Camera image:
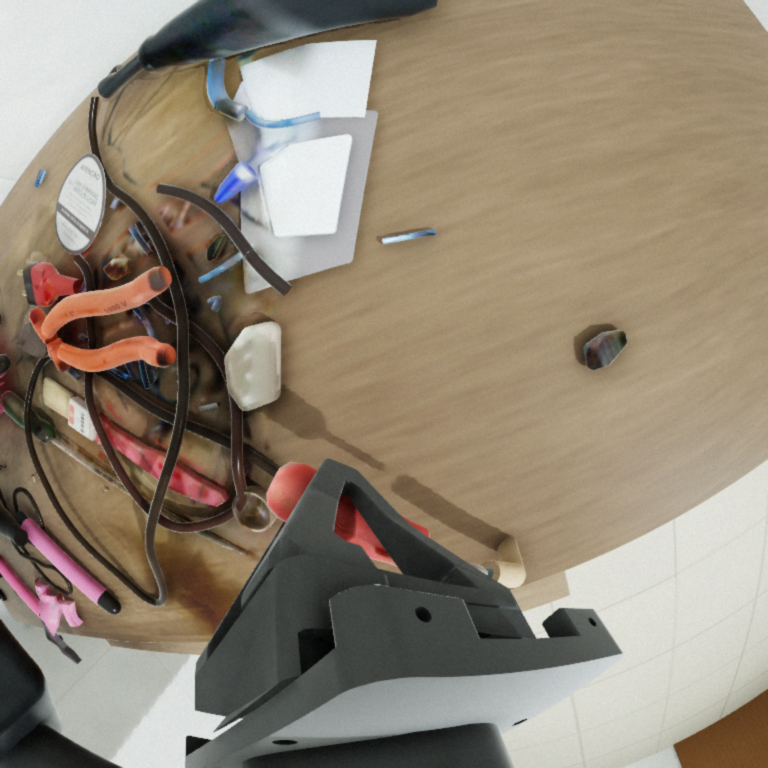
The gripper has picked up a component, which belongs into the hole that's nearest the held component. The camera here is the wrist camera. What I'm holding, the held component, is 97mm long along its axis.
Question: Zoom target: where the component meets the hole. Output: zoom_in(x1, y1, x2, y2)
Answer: zoom_in(440, 520, 540, 620)
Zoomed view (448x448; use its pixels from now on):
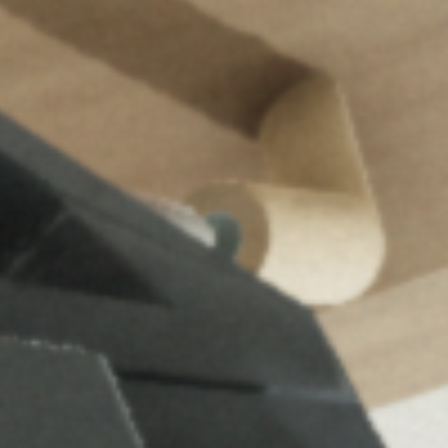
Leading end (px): [210, 241]
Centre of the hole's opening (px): [217, 240]
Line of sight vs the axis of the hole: 33°
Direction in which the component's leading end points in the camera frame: [0.86, 0.48, 0.16]
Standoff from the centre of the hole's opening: 5.6 mm
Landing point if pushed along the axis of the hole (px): [240, 243]

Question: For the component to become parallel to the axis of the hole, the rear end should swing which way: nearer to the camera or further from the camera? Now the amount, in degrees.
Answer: Can't tell exactly from this view: probably between 34° nearer and 4° further. I'd look again from closer, or from another side.

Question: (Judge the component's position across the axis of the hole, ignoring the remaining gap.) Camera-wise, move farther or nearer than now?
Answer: Farther

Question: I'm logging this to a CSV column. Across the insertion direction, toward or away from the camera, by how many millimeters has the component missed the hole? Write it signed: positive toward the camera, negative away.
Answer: 2.8

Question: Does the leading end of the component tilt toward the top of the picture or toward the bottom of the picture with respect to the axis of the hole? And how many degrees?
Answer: Can't tell exactly from this view: somewhere between 22° up and 17° down. A closer look or another angle would help.
